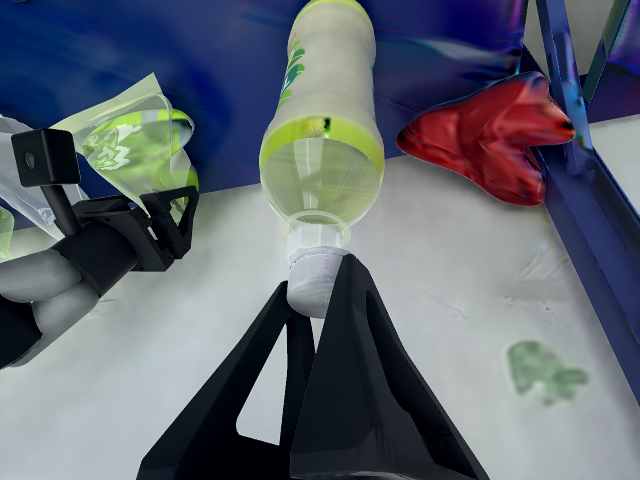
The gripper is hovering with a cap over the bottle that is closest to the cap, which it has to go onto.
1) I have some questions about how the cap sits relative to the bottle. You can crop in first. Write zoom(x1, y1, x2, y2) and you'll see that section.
zoom(260, 210, 390, 340)
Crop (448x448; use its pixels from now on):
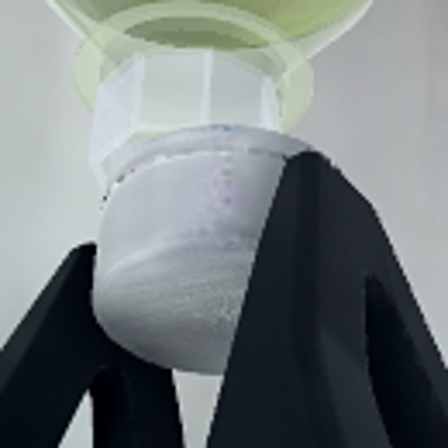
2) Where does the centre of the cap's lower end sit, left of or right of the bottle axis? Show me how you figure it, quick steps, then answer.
Leading end at (227, 205), bottle at (186, 175)
Gap along the axis ≈ 4.0 mm
Pushed straight on, it lands at (228, 177)
Its miss has a component of 42.0 px right
Scale that way ≈ 7.93 px/mm
Offset = 42.0 / 7.93 = 5.3 mm
Final answer: Right
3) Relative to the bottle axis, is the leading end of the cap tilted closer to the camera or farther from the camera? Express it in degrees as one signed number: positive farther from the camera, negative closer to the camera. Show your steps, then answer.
Leading end at (227, 205)
10 mm back along its center line: (225, 273)
If it were straight, that would be at (224, 277)
The difference has a component of 3.6 px closer to the camera
At about 3.94 px/mm, that's 3.6 / 3.94 = 0.9 mm
Its rear end leans asin(0.9 / 10) = 5° that way, so its leading end points farther from the camera
Final answer: +5
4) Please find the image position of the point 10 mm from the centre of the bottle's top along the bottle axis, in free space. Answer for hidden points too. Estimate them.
(181, 245)
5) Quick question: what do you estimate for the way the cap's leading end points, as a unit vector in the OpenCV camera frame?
[0.04, -0.75, 0.66]
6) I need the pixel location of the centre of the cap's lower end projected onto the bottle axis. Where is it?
(184, 203)
